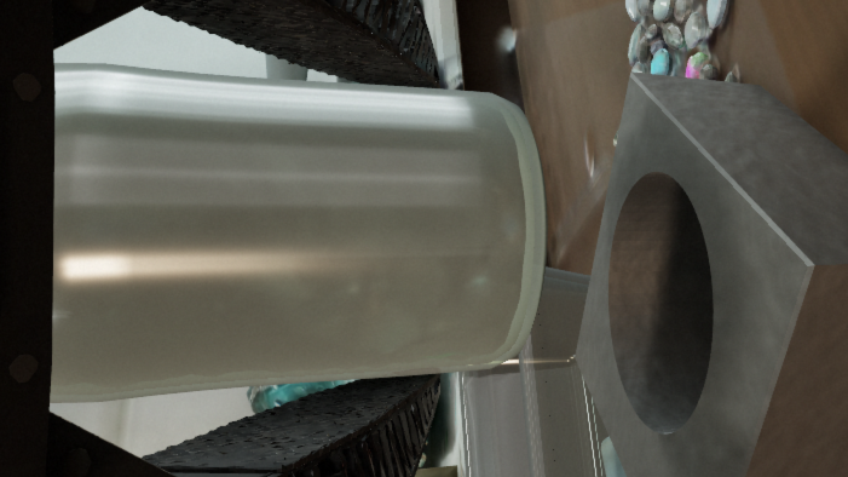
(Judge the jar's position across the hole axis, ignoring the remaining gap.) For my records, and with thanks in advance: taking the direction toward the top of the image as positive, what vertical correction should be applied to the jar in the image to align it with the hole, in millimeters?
-19 mm

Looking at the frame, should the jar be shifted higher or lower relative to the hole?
Lower

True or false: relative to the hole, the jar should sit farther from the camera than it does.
False

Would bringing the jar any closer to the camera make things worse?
No
